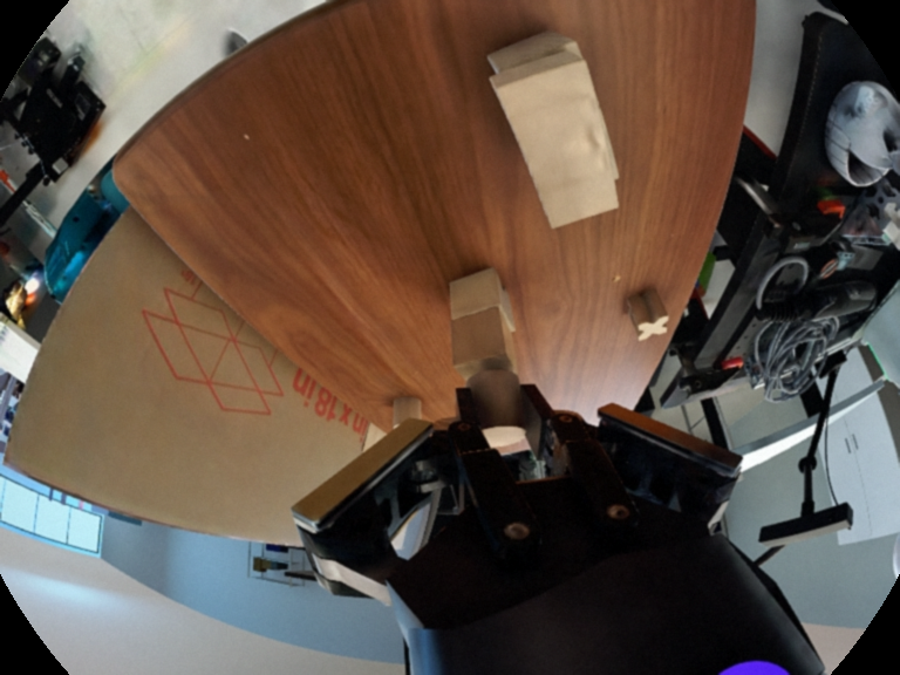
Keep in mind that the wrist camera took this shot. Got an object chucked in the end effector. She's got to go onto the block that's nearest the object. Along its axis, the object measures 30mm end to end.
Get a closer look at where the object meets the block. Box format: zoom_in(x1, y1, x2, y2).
zoom_in(370, 300, 540, 470)
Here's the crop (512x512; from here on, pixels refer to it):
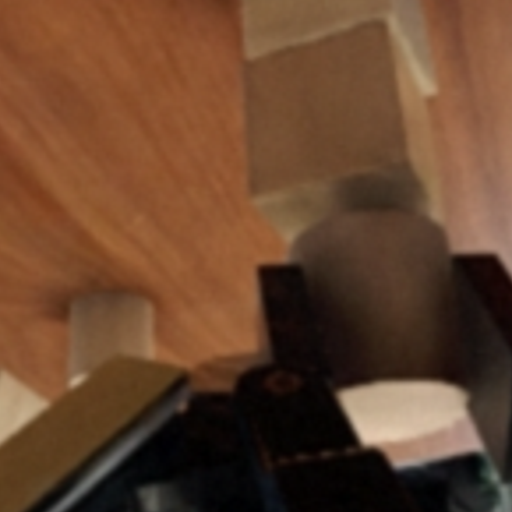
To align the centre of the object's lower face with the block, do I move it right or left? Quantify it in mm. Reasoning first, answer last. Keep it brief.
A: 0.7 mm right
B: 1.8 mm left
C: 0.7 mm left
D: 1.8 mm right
Leading end at [367, 251], block at [352, 216]
Gap along the axis ≈ 8.3 mm
Pushed straight on, it lands at [362, 208]
Its miss has a component of 10.3 px right
Scale that way ≈ 5.64 px/mm
Offset = 10.3 / 5.64 = 1.8 mm
So: B
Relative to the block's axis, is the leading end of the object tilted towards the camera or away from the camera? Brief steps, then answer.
Leading end at [367, 251]
30 mm back along its center line: [386, 414]
If it were straight, that would be at [386, 417]
The difference has a component of 2.7 px towards the camera
At about 1.78 px/mm, that's 2.7 / 1.78 = 1.5 mm
Its back end leans asin(1.5 / 30) = 3° that way, so its leading end points away from the camera
So: away
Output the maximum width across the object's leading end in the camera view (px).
164
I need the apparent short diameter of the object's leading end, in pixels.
79
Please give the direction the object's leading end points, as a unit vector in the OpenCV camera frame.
[-0.05, -0.80, 0.60]
